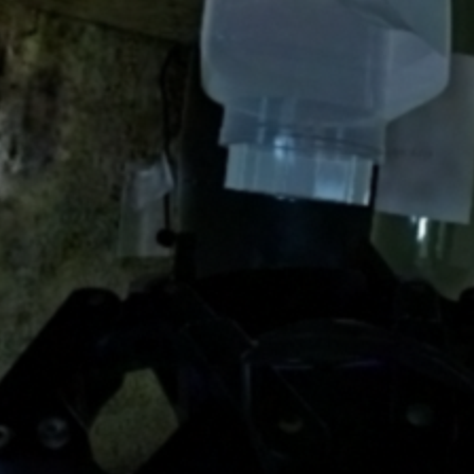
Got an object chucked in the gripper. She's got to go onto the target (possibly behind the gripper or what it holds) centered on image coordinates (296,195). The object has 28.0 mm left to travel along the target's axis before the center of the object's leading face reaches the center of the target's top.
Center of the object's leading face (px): (280, 282)
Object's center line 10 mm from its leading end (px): (281, 313)
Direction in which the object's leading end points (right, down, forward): [0.00, -0.95, 0.32]
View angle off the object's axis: 81°
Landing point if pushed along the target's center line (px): (291, 195)
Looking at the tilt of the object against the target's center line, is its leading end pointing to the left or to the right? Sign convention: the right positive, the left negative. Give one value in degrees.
-10
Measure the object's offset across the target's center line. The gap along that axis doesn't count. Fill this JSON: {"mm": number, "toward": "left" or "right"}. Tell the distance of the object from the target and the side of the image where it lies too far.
{"mm": 1.7, "toward": "left"}
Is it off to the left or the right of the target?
left
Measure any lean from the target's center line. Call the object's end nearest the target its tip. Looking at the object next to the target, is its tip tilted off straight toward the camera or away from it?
Its tip is tilted off away from the camera.
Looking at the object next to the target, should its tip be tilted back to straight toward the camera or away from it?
Its tip should be tilted back toward the camera.
